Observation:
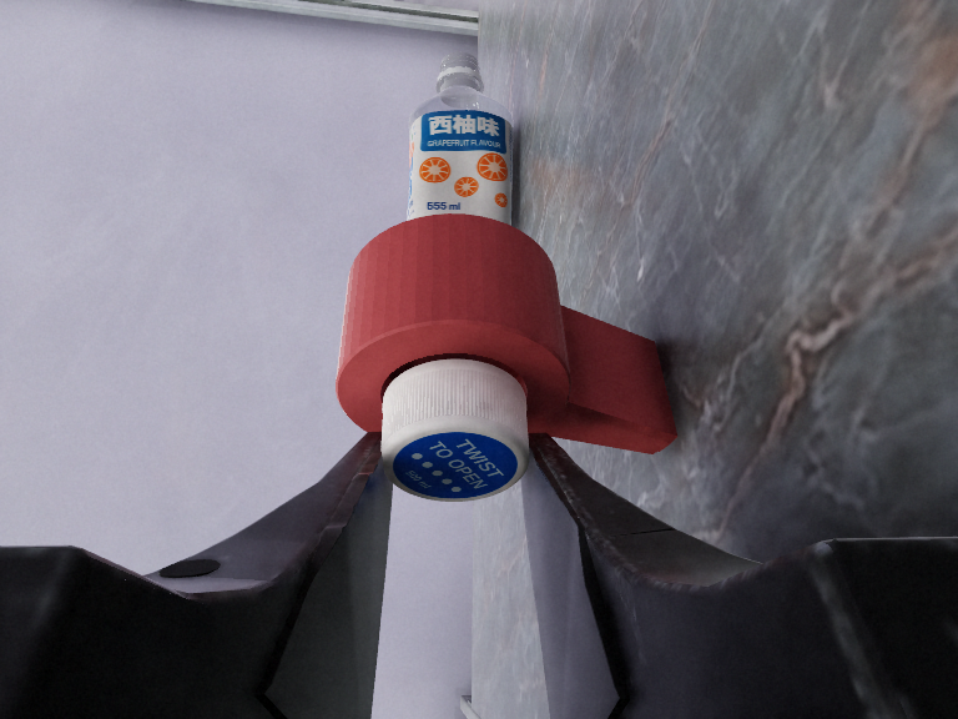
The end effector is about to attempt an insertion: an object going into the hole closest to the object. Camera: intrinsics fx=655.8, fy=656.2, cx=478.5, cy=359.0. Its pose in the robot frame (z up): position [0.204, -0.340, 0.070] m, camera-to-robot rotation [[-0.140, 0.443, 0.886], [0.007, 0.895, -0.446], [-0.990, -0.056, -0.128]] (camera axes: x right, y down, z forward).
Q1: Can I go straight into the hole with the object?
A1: No. Swing the object's back end 4° farther from the camera, pivoting on its leading end. Then slide it straight in.
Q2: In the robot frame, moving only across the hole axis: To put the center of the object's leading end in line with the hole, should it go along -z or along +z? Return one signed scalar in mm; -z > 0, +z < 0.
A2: -0.1
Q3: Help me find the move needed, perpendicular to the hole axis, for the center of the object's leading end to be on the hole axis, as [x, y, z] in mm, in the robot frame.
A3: [0.1, 0.0, 0.1]
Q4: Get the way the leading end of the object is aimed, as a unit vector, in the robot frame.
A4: [0.25, -0.97, -0.01]
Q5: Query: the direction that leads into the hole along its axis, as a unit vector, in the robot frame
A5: [0.18, -0.98, 0.00]
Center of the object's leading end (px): [454, 405]
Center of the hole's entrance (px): [454, 397]
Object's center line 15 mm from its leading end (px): [455, 465]
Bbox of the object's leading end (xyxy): [383, 358, 525, 444]
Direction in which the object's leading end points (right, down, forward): [-0.03, -0.76, 0.65]
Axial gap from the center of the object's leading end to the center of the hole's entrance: 2.0 mm
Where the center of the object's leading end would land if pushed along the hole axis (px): [454, 397]
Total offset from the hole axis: 0.2 mm
